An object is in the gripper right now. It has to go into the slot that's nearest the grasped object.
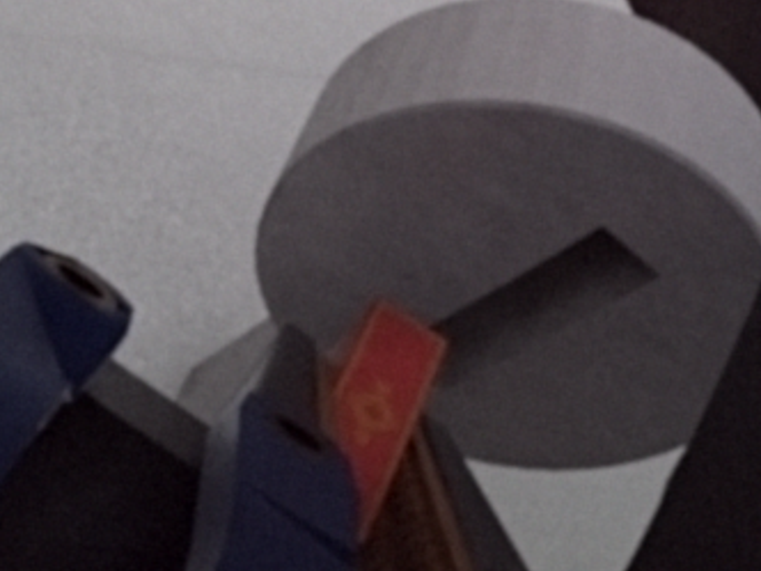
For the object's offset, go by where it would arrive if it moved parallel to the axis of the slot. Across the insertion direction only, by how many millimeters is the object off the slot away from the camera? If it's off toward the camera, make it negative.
+7 mm
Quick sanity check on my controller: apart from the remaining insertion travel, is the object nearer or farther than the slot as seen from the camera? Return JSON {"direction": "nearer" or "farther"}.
{"direction": "farther"}
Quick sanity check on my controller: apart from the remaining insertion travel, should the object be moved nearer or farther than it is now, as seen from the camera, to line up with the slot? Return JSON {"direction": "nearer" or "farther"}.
{"direction": "nearer"}
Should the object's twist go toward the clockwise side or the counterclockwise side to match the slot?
clockwise
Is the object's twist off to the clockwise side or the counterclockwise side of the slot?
counterclockwise
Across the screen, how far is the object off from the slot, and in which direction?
20 mm to the left
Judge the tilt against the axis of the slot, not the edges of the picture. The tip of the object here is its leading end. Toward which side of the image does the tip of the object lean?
Right
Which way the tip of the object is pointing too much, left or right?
It points too much to the right.
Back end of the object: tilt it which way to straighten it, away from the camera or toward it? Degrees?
Away from the camera, 5°
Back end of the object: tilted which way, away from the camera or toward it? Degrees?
Toward the camera, 5°
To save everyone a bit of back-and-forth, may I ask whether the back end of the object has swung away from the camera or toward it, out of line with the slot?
Toward
